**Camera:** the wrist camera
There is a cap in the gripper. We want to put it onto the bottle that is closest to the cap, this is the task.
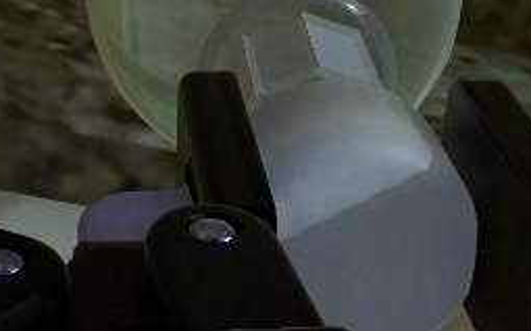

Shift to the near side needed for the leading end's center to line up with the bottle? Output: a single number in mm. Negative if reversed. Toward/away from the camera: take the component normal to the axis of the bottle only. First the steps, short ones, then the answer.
Leading end at (330, 185), bottle at (315, 141)
Gap along the axis ≈ 12.8 mm
Pushed straight on, it lands at (314, 131)
Its miss has a component of 10.3 px to the near side
Scale that way ≈ 6.49 px/mm
Offset = 10.3 / 6.49 = 1.6 mm
So: -1.6

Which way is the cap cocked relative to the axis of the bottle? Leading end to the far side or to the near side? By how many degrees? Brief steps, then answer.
If it were straight, the cap would be seen about 35° from end-on
It's seen about 26° from end-on
Its tail end leans 35 - 26 = 9° to the near side, so its leading end points to the far side
So: 9 deg to the far side
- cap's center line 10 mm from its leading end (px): (344, 221)
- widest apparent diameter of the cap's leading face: 232 px
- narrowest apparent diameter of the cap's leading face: 208 px
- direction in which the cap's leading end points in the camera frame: [0.05, -0.28, 0.96]
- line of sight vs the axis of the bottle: 33 deg
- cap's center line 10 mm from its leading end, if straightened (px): (344, 233)
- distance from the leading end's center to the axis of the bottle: 1.6 mm
